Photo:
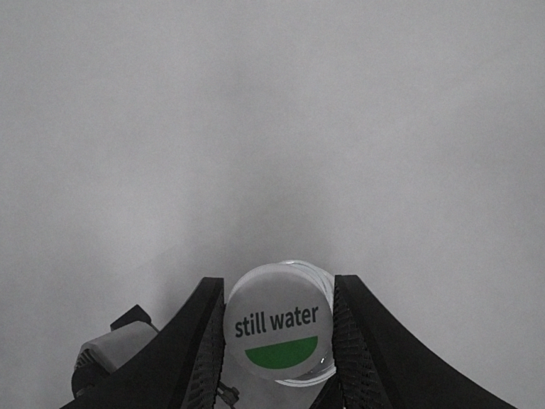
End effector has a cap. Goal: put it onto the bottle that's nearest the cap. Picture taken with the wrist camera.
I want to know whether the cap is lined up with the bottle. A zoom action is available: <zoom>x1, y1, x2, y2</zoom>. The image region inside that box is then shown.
<zoom>200, 209, 400, 409</zoom>
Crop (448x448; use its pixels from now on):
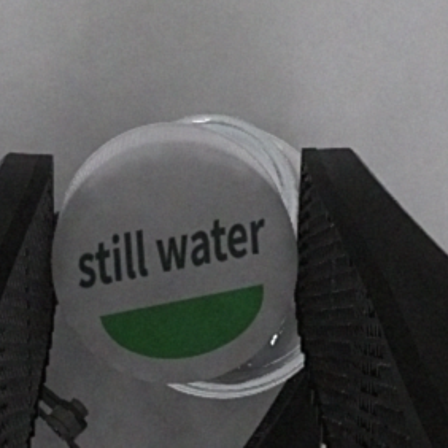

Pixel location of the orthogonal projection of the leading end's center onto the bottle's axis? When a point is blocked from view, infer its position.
(206, 170)

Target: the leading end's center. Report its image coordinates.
(172, 235)

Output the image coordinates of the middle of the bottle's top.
(209, 191)

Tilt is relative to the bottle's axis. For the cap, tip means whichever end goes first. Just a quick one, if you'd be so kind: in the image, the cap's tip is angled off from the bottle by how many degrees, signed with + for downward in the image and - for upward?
-26°

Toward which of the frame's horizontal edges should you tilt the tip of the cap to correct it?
Toward the bottom edge

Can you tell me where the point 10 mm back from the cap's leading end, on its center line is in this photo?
(174, 260)

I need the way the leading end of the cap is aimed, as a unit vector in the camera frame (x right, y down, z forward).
[-0.02, -0.04, 1.00]

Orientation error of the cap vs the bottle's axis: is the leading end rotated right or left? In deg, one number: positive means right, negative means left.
-5

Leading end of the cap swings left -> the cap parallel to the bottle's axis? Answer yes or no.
no

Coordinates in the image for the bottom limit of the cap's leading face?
(171, 349)

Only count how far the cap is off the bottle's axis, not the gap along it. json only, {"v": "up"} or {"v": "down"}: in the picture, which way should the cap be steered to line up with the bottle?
{"v": "up"}

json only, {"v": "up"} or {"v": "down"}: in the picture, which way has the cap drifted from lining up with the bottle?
{"v": "down"}

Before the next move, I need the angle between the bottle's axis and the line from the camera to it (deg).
11

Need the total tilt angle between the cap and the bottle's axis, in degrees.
26
